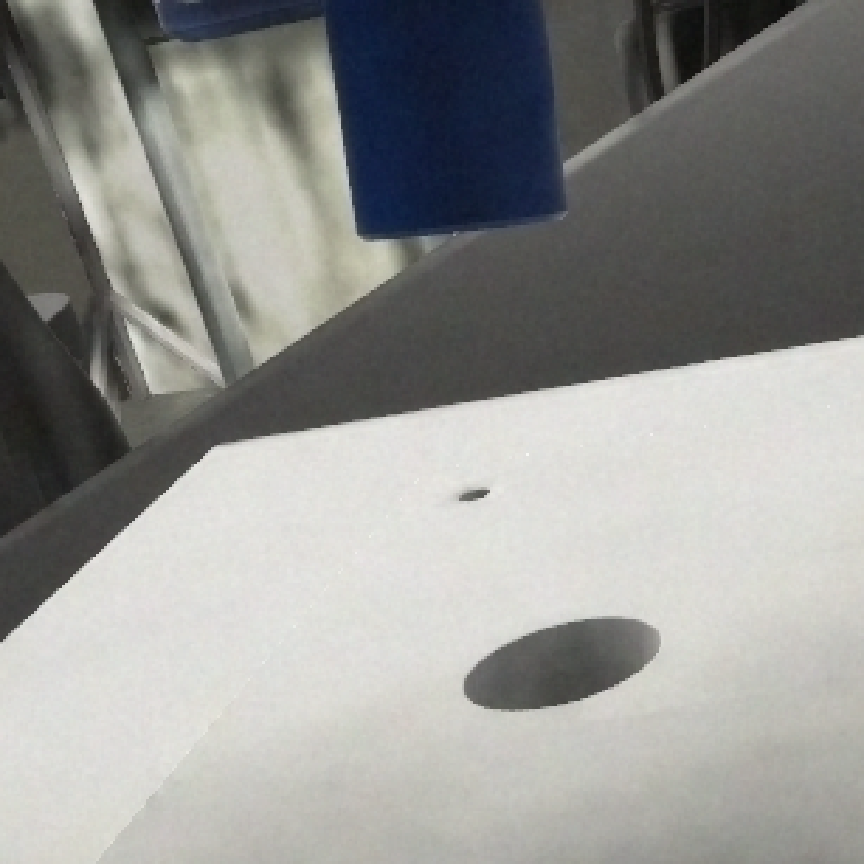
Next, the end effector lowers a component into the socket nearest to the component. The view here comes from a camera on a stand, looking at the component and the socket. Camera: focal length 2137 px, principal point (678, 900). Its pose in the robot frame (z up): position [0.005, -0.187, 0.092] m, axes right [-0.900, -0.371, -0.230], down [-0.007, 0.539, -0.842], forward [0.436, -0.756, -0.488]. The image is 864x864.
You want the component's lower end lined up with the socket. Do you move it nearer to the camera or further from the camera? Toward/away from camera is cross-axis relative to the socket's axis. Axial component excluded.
Further
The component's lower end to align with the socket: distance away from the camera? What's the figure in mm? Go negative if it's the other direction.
2
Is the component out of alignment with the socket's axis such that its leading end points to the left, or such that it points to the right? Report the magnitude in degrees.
Left, 9 degrees
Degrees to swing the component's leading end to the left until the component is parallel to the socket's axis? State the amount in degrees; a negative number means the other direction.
-9
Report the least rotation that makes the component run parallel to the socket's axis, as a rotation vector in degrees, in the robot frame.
[-13, 2, 0]
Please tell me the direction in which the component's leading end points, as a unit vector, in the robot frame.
[0.04, 0.22, -0.97]
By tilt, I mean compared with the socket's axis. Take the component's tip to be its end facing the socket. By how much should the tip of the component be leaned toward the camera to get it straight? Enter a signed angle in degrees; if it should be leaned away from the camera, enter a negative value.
-10°
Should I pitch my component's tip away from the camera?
Yes.
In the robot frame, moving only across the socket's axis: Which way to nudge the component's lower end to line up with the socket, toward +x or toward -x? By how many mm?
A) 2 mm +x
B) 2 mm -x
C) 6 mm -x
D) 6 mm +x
A
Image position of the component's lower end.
(463, 230)
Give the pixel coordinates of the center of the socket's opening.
(562, 661)
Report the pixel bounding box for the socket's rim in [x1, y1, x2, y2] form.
[464, 617, 659, 709]
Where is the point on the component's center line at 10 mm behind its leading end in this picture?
(444, 85)
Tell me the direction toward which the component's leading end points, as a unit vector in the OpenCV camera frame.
[0.10, 0.94, 0.33]
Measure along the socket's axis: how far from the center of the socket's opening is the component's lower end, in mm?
35 mm
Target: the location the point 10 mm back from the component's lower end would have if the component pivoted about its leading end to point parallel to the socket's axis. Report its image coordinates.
(424, 90)
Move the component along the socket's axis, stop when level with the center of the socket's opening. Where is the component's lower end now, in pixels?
(585, 662)
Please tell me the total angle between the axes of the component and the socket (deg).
13 degrees
